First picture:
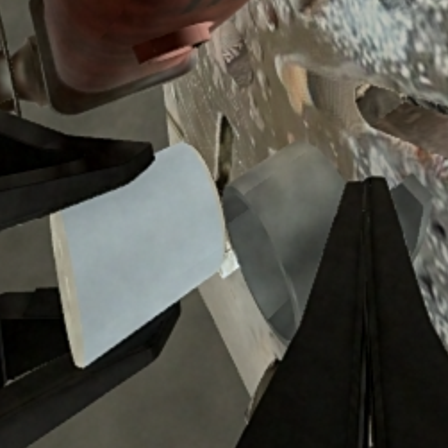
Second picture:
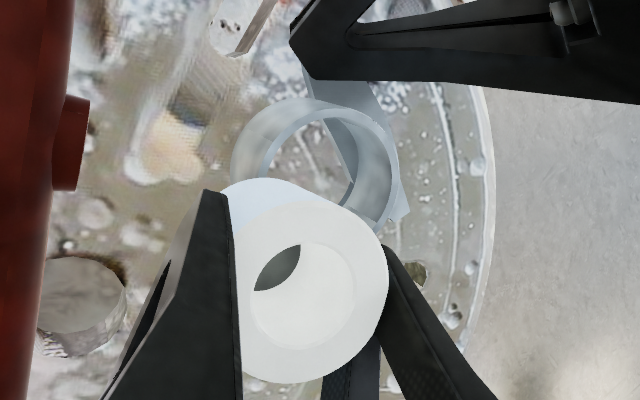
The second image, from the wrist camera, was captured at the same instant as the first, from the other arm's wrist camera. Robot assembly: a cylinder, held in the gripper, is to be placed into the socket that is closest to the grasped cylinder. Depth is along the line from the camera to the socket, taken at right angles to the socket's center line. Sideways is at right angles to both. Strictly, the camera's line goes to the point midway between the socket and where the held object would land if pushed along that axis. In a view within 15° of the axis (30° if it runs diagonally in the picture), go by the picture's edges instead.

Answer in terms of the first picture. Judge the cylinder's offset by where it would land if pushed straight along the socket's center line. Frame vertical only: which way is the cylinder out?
Toward the top
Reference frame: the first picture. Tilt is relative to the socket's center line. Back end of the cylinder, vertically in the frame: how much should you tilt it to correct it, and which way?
2.9°, down
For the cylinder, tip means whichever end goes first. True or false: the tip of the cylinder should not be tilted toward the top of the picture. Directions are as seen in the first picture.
False
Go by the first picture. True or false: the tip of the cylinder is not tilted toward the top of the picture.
True
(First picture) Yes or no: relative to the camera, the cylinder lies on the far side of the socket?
Yes
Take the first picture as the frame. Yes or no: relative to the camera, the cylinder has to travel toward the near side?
Yes
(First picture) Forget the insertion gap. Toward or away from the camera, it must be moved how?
Toward the camera
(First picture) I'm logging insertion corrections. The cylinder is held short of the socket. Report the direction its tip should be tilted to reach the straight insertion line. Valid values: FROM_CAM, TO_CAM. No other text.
TO_CAM
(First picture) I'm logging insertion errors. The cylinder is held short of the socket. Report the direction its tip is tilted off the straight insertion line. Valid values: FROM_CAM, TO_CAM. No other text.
FROM_CAM
